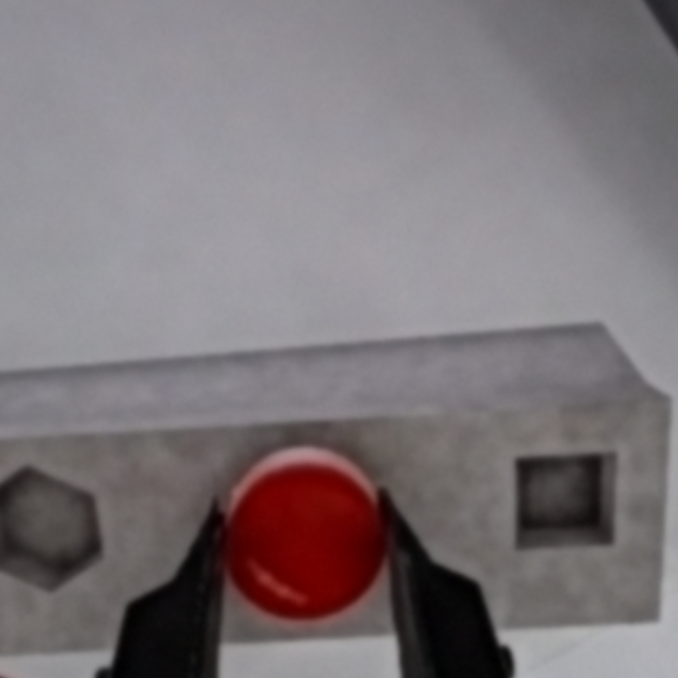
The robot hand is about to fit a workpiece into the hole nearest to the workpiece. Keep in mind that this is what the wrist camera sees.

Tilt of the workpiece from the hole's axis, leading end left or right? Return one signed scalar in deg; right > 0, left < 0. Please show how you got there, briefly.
Leading end at (304, 516)
10 mm back along its center line: (305, 536)
If it were straight, that would be at (300, 537)
The difference has a component of 4.7 px right
At about 5.02 px/mm, that's 4.7 / 5.02 = 0.9 mm
Its tail end leans asin(0.9 / 10) = 5° that way, so its leading end points left
Answer: -5
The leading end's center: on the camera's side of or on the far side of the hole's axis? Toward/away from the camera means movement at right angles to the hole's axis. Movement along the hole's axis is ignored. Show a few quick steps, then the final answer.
Leading end at (304, 516), hole at (300, 516)
Gap along the axis ≈ 13.4 mm
Pushed straight in, it lands at (308, 491)
Its miss has a component of 25.4 px towards the camera
Scale that way ≈ 3.98 px/mm
Offset = 25.4 / 3.98 = 6.4 mm
Answer: Camera's side
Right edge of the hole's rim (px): (370, 528)
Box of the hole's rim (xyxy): [228, 448, 371, 580]
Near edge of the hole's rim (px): (312, 449)
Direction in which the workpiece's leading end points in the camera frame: [-0.10, -0.24, 0.97]
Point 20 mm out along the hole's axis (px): (292, 557)
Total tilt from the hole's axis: 6°
